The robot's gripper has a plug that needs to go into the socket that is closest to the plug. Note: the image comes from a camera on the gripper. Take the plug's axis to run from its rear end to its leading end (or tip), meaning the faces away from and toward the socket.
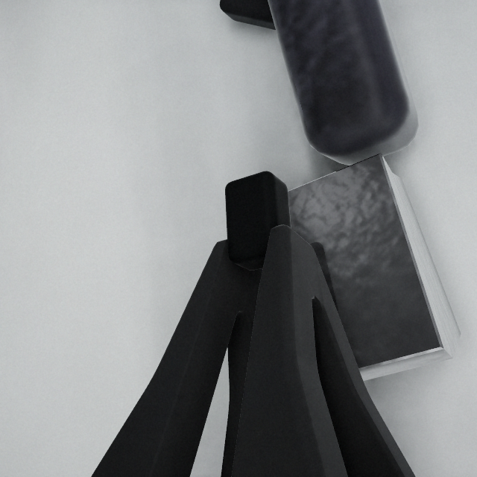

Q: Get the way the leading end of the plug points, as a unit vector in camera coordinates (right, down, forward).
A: [0.51, 0.28, 0.82]

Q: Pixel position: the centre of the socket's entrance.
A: (304, 284)

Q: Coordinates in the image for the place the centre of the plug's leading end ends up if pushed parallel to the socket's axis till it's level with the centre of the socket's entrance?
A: (317, 269)

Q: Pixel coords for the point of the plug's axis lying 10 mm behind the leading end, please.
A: (247, 214)

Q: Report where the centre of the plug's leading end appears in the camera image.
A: (269, 228)

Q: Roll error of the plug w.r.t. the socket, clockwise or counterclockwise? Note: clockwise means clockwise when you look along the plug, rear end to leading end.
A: clockwise

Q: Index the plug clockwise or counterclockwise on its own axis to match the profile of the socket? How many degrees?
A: counterclockwise, 8 degrees

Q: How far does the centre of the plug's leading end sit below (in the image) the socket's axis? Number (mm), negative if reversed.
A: -3.7

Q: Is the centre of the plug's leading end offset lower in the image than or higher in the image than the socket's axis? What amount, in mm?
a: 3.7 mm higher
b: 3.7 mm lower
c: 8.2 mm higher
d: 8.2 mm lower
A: a

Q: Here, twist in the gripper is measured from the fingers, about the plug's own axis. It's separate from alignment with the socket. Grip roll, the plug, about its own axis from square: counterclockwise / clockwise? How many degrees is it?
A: 0 degrees

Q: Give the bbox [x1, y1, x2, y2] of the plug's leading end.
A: [244, 183, 296, 273]

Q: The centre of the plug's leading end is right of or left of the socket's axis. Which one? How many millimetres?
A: right, 4.0 mm

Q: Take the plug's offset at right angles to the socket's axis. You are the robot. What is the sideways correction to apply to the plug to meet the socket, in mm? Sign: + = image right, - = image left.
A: -4.0 mm
